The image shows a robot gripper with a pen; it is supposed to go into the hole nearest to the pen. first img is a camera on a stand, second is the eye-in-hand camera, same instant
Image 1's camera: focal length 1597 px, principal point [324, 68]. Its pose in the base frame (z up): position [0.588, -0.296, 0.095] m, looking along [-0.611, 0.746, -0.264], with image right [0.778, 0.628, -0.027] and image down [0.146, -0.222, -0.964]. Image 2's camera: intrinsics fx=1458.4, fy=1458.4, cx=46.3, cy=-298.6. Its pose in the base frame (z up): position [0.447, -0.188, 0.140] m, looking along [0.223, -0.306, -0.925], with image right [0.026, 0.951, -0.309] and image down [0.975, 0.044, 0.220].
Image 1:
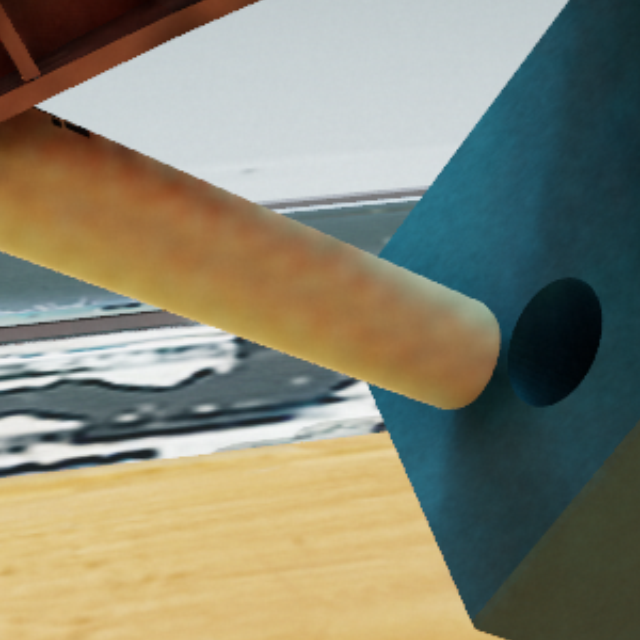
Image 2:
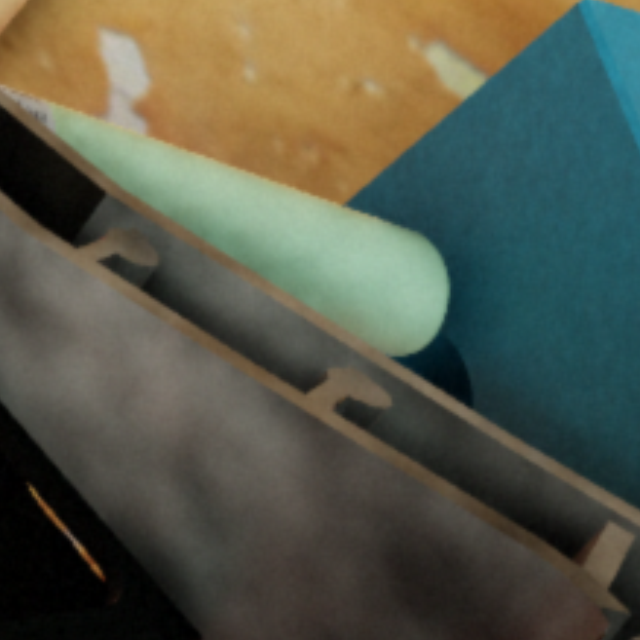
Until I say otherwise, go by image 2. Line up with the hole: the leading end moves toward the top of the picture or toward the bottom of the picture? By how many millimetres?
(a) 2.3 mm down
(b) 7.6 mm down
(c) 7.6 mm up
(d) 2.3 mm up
b
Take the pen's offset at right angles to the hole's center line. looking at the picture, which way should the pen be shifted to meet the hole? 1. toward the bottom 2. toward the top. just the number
1
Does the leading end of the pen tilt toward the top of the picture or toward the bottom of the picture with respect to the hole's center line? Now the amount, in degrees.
5 degrees down
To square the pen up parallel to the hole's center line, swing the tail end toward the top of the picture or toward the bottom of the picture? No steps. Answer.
Down
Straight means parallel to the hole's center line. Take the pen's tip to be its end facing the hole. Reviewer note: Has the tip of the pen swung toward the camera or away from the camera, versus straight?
The tip has swung 2° away from the camera.
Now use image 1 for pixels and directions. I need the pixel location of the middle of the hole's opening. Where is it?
[553, 341]
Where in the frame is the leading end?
[471, 359]
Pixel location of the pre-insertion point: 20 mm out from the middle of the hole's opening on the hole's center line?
[361, 254]
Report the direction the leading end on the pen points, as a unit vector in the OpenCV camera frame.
[0.84, 0.39, 0.39]
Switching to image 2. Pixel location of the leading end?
[413, 296]
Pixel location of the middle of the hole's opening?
[424, 404]
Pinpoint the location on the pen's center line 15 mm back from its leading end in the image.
[259, 248]
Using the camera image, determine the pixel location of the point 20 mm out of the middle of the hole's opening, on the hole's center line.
[205, 368]
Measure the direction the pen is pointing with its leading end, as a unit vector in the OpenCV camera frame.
[0.86, 0.38, 0.35]
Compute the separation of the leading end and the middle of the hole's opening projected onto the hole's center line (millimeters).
2.1
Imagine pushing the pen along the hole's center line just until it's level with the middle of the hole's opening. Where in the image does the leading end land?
[434, 300]
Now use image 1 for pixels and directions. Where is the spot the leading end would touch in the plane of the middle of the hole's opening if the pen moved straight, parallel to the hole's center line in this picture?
[490, 367]
